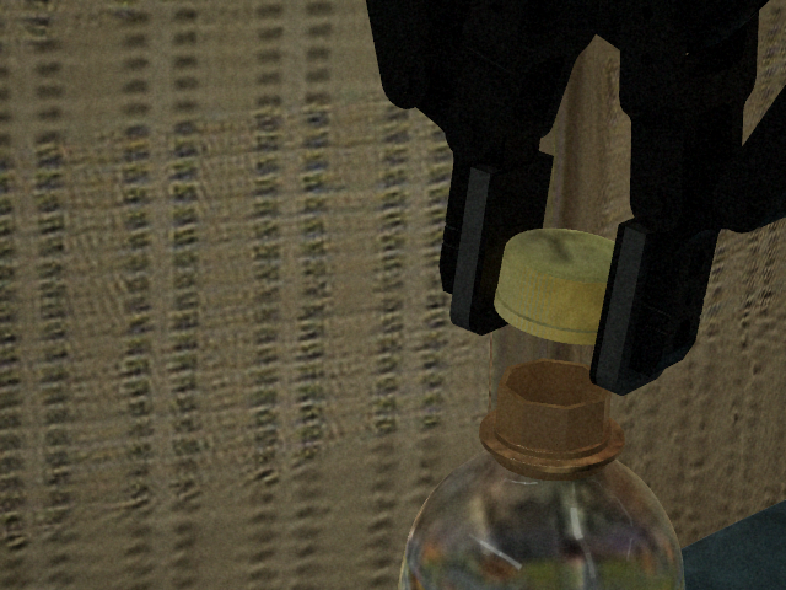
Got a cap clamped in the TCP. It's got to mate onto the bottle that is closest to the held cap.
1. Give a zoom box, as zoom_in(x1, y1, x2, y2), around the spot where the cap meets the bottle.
zoom_in(430, 200, 700, 470)
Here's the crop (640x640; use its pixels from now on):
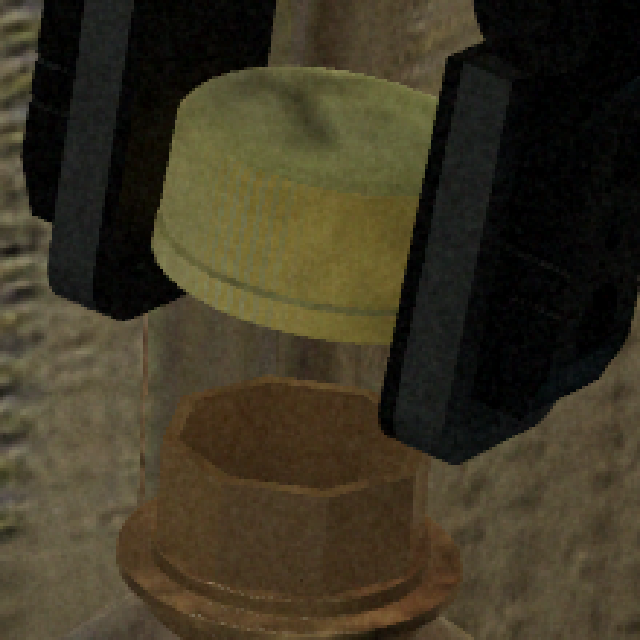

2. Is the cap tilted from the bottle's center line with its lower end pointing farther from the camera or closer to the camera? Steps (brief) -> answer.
Lower end at x=318, y=271
10 mm back along its center line: x=337, y=170
If it were straight, that would be at x=326, y=170
The difference has a component of 1.3 px farther from the camera
At about 4.51 px/mm, that's 1.3 / 4.51 = 0.3 mm
Its tail end leans asin(0.3 / 10) = 2° that way, so its lower end points closer to the camera
Answer: closer
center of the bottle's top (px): x=297, y=434
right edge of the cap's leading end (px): x=485, y=300
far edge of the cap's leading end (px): x=322, y=207
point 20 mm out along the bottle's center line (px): x=312, y=234
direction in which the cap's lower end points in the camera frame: [-0.14, 0.91, 0.39]
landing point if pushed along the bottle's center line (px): x=305, y=434
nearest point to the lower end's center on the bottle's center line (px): x=309, y=271
